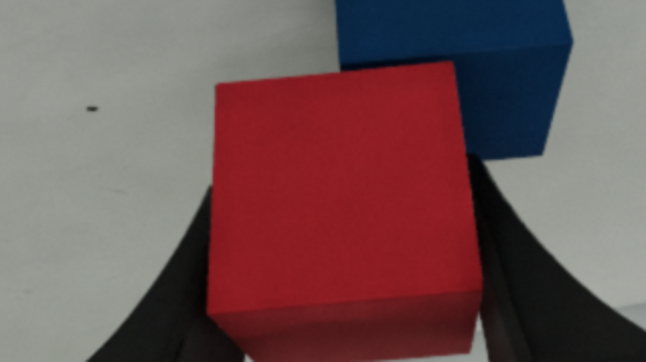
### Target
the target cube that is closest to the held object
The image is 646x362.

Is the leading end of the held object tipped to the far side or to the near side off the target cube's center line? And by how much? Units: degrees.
2 degrees to the near side
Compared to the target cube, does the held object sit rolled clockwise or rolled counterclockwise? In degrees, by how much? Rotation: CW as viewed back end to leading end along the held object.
0 degrees
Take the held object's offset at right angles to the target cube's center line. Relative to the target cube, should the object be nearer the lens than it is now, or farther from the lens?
Farther
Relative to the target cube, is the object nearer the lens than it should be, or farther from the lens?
Nearer
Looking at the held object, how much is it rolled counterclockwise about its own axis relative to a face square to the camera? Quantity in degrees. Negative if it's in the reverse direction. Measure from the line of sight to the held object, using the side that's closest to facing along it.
4
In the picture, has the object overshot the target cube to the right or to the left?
It has overshot to the left.
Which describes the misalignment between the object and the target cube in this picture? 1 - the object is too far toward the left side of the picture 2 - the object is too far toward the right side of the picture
1
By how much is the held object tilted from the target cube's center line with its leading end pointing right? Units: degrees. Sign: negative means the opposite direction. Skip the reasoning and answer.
0
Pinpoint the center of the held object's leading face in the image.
(345, 128)
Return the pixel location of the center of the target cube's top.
(452, 116)
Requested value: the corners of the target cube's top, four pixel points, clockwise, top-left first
(337, 63), (576, 41), (544, 158), (356, 175)
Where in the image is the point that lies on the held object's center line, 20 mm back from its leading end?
(349, 206)
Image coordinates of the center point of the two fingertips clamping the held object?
(350, 208)
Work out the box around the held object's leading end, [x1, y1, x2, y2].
[214, 59, 453, 182]
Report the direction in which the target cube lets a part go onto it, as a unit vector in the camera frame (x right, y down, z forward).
[-0.07, -0.87, 0.49]
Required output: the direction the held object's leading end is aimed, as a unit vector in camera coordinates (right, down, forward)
[-0.07, -0.89, 0.46]
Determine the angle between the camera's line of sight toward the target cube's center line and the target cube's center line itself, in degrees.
58
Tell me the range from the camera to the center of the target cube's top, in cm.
18.3 cm
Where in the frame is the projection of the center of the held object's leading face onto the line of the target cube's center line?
(453, 122)
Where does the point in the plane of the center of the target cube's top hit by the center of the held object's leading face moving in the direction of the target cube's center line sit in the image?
(344, 123)
